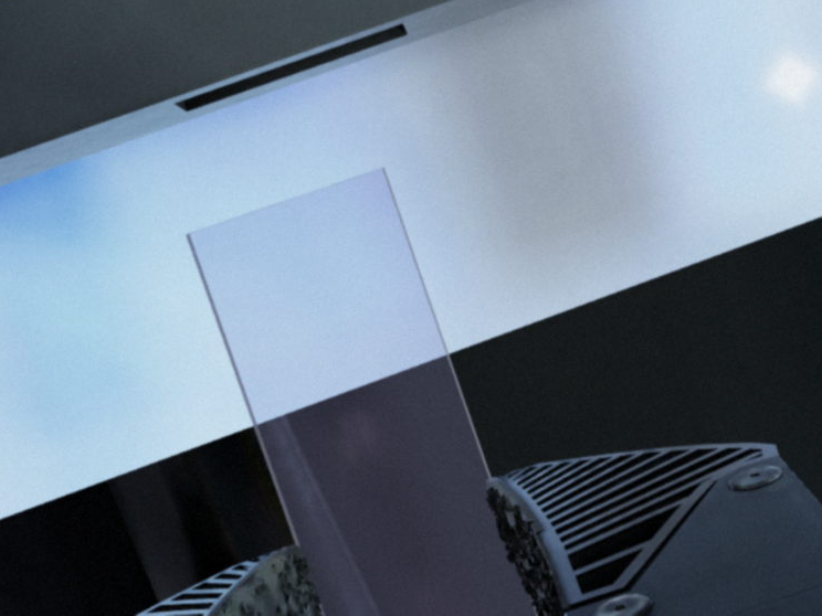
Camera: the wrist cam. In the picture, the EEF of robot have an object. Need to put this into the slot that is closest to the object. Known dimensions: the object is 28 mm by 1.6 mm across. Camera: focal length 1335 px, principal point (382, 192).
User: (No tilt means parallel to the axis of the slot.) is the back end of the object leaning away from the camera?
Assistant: yes

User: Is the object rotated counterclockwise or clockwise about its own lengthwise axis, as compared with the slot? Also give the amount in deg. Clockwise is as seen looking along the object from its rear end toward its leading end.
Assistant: Counterclockwise, 5.6°

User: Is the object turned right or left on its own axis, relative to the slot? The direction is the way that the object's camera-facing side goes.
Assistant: Left

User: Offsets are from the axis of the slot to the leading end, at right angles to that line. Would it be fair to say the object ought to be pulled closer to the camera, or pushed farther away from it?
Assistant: pushed

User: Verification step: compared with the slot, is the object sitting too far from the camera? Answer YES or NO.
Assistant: NO

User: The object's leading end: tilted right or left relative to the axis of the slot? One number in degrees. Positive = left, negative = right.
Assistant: 1.4

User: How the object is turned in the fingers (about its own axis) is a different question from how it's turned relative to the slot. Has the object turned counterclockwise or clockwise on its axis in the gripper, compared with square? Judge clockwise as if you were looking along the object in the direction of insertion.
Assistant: Counterclockwise

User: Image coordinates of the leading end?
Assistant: (283, 201)

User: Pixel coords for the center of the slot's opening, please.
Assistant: (292, 68)

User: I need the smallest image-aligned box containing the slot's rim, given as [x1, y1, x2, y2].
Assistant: [173, 23, 407, 111]

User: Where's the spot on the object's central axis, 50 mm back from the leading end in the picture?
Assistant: (407, 553)

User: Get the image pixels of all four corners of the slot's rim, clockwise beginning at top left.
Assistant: (173, 103), (402, 23), (407, 34), (186, 111)

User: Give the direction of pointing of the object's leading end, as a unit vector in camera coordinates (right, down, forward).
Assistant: [-0.33, -0.94, -0.06]

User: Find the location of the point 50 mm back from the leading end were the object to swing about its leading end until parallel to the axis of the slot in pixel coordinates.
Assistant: (402, 572)

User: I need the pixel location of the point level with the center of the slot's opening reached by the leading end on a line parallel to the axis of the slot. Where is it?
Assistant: (242, 70)
